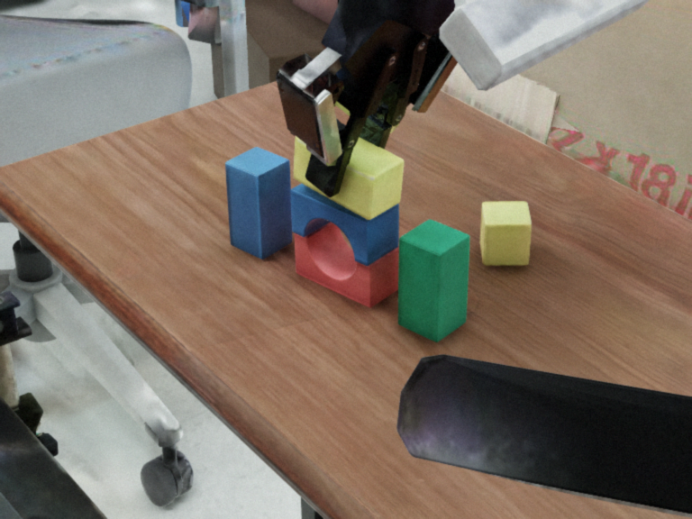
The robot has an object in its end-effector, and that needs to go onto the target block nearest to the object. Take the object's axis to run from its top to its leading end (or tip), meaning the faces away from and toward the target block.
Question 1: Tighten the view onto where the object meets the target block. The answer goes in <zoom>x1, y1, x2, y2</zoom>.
<zoom>250, 90, 450, 290</zoom>
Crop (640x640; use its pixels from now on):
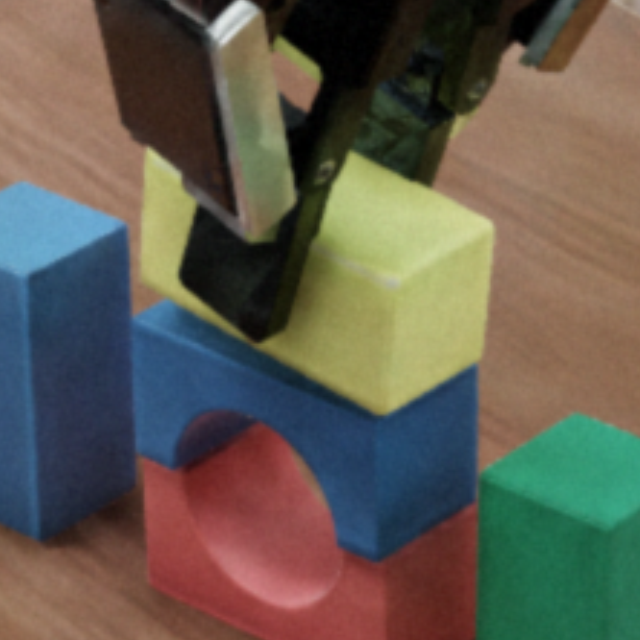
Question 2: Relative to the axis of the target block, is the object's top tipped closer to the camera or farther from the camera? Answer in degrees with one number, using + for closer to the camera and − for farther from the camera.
+3.9
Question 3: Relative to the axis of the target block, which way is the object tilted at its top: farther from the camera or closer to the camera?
Closer
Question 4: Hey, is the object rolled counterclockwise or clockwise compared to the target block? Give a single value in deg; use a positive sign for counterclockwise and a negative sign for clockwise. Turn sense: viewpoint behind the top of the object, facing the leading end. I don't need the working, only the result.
-0.4
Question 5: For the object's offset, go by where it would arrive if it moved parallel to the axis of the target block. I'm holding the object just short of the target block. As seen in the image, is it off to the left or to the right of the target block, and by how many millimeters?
To the right, 1 mm
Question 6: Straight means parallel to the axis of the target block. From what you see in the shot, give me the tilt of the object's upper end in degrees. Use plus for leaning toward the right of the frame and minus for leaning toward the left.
4.2°
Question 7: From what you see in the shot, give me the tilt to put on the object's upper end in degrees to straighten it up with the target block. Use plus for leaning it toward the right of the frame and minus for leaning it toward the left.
-4.2°
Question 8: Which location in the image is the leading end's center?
(309, 322)
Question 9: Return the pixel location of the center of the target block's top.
(302, 338)
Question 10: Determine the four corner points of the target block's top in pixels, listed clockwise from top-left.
(126, 316), (234, 258), (482, 361), (375, 424)
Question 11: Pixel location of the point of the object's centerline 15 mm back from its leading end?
(314, 252)
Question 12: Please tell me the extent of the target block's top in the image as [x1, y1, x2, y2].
[126, 258, 482, 424]
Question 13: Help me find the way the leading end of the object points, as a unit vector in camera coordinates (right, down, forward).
[-0.06, 0.81, 0.59]
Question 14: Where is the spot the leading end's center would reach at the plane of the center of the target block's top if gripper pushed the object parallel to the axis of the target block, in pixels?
(309, 342)
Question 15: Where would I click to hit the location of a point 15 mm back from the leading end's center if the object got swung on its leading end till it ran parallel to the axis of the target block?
(308, 249)
